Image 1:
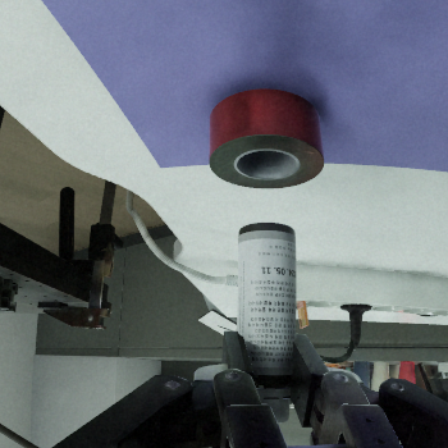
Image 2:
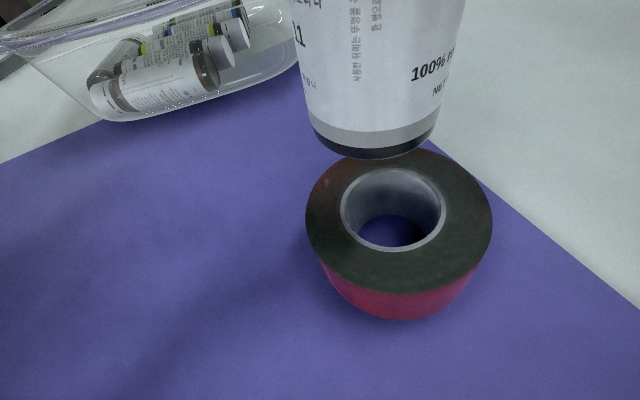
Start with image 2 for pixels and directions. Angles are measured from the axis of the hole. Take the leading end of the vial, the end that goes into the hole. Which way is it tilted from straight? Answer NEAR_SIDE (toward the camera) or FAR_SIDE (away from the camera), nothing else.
NEAR_SIDE
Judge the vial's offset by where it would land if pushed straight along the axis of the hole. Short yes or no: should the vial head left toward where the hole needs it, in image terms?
No
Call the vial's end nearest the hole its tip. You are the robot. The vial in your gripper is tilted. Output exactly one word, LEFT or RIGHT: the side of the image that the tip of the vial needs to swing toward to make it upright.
RIGHT
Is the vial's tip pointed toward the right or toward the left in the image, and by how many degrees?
Toward the left, 3°
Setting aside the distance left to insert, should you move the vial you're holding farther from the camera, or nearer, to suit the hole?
Farther
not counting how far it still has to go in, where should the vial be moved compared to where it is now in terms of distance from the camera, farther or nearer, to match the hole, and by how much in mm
farther, 3 mm
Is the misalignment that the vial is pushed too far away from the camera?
No
